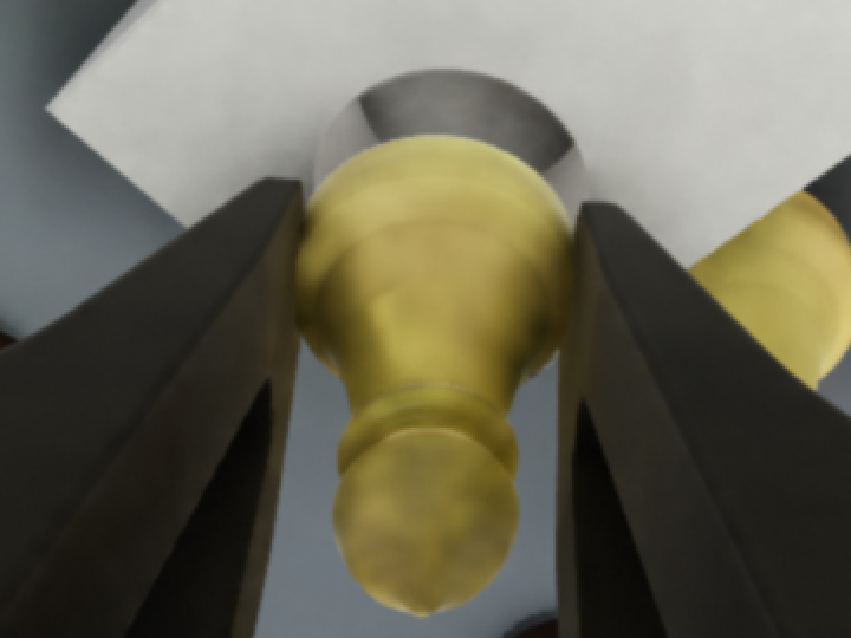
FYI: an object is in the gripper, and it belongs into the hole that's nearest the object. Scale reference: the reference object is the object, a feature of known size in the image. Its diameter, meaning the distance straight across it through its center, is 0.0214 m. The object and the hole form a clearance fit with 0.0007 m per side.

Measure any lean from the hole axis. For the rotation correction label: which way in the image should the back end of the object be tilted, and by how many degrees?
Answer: Left, 6°
